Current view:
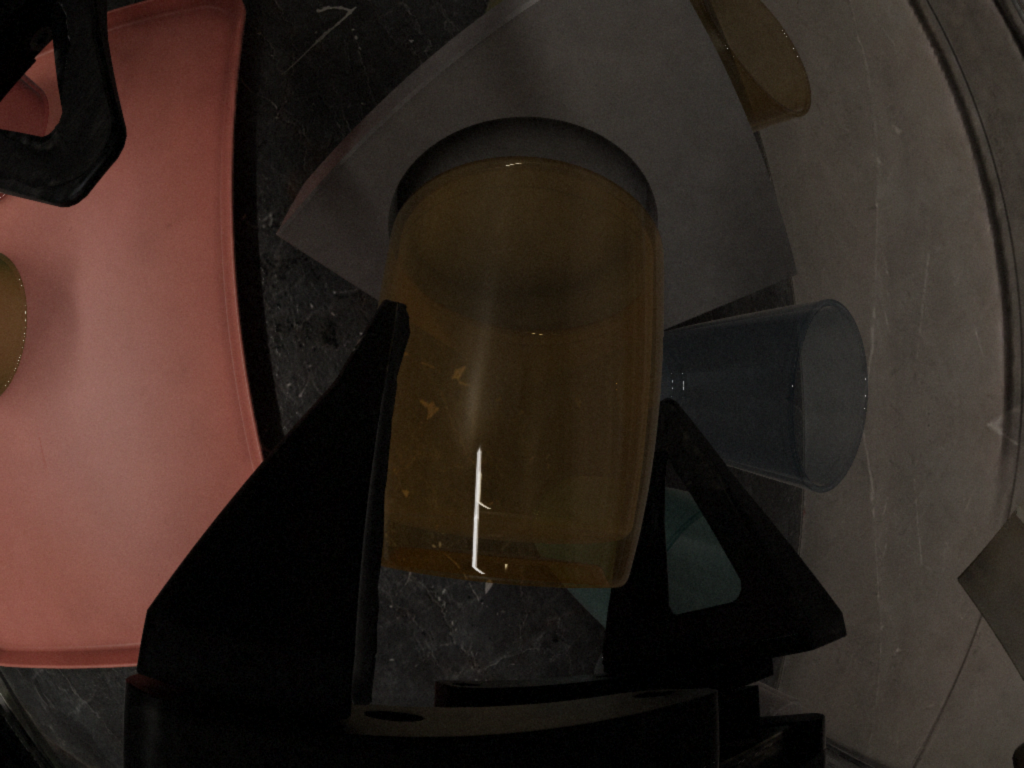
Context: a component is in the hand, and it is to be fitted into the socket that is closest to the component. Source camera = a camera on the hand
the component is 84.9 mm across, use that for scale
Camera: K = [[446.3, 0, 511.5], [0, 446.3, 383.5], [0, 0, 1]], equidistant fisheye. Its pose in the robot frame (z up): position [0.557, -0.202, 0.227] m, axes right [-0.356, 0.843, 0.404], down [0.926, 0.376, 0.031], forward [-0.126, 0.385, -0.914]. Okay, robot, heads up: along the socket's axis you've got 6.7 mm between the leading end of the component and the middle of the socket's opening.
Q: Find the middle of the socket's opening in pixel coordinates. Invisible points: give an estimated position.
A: (523, 240)

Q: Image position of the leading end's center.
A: (525, 263)

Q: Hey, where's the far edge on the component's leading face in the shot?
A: (529, 332)

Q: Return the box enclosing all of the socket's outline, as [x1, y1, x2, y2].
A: [388, 117, 657, 324]

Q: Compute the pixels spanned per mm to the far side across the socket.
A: 2.4

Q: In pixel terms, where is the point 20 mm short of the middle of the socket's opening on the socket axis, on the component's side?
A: (525, 284)

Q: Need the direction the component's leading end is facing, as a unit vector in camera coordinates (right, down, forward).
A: [0.08, -0.91, 0.41]

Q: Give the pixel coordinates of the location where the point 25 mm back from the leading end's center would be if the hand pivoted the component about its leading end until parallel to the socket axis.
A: (528, 324)

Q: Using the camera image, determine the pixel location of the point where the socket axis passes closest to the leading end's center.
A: (524, 254)

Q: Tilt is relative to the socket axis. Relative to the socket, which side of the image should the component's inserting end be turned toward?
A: Left

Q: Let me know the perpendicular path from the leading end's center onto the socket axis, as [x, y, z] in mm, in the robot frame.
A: [-1.2, -2.5, 2.7]

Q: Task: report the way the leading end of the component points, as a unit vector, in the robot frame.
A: [-0.92, -0.12, -0.37]

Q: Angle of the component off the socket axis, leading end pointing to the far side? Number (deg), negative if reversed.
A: -7

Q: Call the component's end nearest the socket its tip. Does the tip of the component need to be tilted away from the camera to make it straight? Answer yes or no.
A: yes

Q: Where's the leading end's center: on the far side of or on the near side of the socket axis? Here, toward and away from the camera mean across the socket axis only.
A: far side

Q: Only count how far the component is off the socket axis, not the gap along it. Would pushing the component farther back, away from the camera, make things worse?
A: Yes
